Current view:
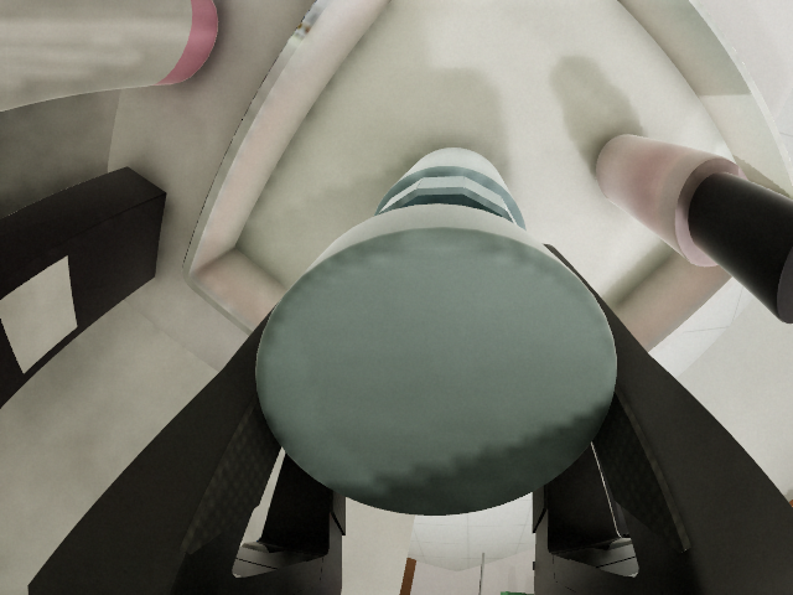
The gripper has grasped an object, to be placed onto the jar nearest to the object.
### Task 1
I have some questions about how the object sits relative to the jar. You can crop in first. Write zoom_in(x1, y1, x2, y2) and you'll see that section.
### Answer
zoom_in(240, 70, 680, 510)
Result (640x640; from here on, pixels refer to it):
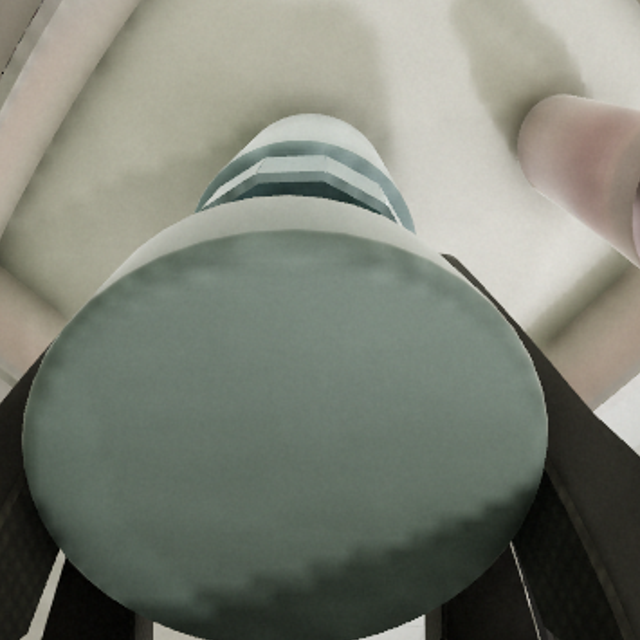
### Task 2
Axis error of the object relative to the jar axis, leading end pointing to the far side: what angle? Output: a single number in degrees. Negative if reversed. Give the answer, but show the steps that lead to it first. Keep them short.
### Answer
If it were straight, the object would be seen about 38° from end-on
It's seen about 33° from end-on
Its tail end leans 38 - 33 = 5° to the near side, so its leading end points to the far side
Answer: +5
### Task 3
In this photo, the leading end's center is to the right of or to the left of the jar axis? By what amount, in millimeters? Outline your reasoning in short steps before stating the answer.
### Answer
Leading end at [284, 404], jar at [296, 291]
Gap along the axis ≈ 26.6 mm
Pushed straight on, it lands at [300, 292]
Its miss has a component of 3.7 px right
Scale that way ≈ 6.85 px/mm
Offset = 3.7 / 6.85 = 0.5 mm
Answer: right, 0.5 mm
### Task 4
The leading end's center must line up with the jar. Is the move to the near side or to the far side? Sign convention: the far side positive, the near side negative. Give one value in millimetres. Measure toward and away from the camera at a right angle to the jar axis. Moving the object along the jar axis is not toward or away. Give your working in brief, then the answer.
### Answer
Leading end at [284, 404], jar at [296, 291]
Gap along the axis ≈ 26.6 mm
Pushed straight on, it lands at [300, 292]
Its miss has a component of 0.6 px to the far side
Scale that way ≈ 6.2 px/mm
Offset = 0.6 / 6.2 = 0.1 mm
Answer: -0.1
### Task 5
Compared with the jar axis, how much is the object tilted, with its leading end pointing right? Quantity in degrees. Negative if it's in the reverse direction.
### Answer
-6
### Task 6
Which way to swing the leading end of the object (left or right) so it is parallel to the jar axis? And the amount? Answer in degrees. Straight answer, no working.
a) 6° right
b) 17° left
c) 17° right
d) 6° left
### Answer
a
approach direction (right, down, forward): [0.19, -0.49, 0.85]
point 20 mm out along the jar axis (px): [284, 367]
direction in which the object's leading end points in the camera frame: [0.08, -0.41, 0.91]
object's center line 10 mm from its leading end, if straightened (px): [272, 476]
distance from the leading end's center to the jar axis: 0.6 mm
